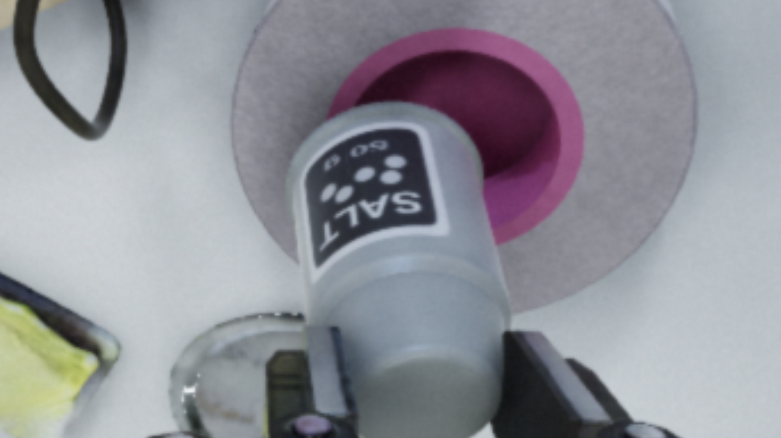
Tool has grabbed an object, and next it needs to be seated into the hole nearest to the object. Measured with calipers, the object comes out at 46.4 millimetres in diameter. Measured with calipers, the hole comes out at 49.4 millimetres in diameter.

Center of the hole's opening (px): [449, 150]
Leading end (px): [382, 184]
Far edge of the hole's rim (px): [435, 235]
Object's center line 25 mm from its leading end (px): [394, 249]
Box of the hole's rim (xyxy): [345, 50, 560, 236]
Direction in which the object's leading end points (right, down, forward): [0.01, -0.66, 0.75]
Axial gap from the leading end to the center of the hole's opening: 5.3 mm
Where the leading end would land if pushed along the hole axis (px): [384, 173]
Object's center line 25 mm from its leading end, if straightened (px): [371, 245]

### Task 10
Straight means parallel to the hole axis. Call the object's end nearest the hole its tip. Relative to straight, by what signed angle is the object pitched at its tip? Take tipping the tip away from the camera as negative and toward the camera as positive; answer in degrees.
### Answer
+1.7°

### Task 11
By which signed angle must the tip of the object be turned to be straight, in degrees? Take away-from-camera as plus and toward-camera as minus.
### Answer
+1.7°

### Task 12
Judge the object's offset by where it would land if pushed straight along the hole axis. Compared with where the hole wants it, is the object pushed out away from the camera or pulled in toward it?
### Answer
Pushed out

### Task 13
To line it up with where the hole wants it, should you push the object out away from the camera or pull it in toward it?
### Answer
Pull in

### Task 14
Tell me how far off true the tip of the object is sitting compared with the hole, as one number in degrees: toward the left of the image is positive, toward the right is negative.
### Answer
11.5°

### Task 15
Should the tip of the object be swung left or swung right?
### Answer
It should be swung right.
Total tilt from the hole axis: 11.6°
